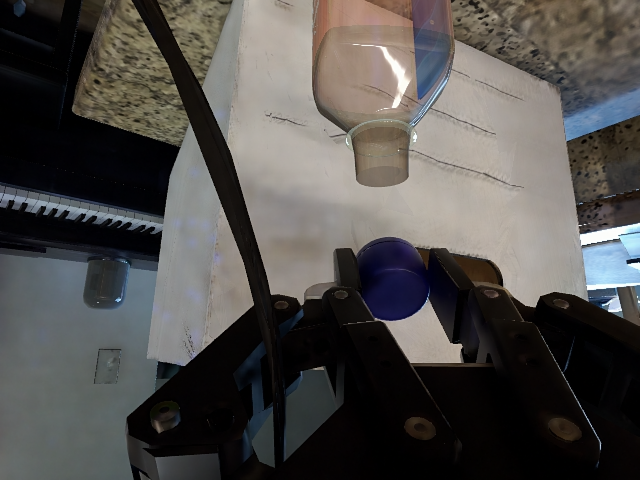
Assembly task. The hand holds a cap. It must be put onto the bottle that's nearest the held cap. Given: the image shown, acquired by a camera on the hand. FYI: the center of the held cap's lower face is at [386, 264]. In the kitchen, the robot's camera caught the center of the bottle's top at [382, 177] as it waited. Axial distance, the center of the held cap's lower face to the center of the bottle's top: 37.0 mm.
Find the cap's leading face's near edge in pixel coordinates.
[381, 236]
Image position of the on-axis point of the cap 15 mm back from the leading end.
[391, 285]
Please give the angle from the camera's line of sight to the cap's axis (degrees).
36
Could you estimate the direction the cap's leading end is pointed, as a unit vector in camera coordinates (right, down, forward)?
[0.00, -0.52, 0.86]
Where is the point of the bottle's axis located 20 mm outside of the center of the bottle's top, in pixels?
[383, 220]
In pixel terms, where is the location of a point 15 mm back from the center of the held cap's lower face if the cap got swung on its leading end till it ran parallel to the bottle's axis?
[387, 298]
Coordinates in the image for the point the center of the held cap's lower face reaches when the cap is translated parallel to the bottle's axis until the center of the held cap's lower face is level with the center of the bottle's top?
[383, 187]
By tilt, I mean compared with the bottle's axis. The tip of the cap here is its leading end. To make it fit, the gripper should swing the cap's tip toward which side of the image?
Right
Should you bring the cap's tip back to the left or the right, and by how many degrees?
The right, 7°
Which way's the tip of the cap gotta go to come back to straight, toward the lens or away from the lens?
Toward
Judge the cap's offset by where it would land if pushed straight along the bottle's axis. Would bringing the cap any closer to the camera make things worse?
No
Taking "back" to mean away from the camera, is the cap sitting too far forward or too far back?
too far back
